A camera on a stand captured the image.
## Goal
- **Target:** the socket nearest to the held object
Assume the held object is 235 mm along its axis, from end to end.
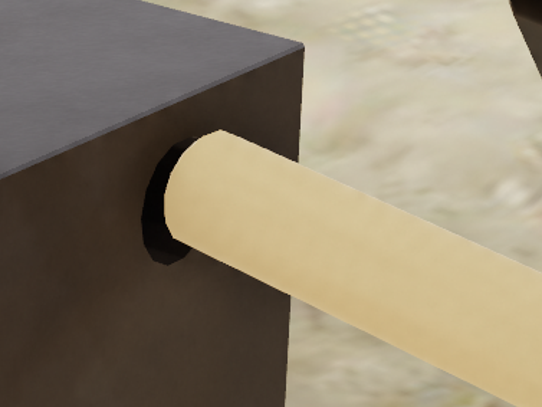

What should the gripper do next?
Swing the held object's back end 7° up in the image, pivoting on its leading end. Shift the held object 0.002 m down in the image and 0.003 m away from the camera. Then guide it straight in.
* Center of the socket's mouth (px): (180,200)
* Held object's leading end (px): (194,182)
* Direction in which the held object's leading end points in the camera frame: [-0.80, -0.33, 0.50]
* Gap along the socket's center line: 0.003 m
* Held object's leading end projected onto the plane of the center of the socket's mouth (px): (174,176)
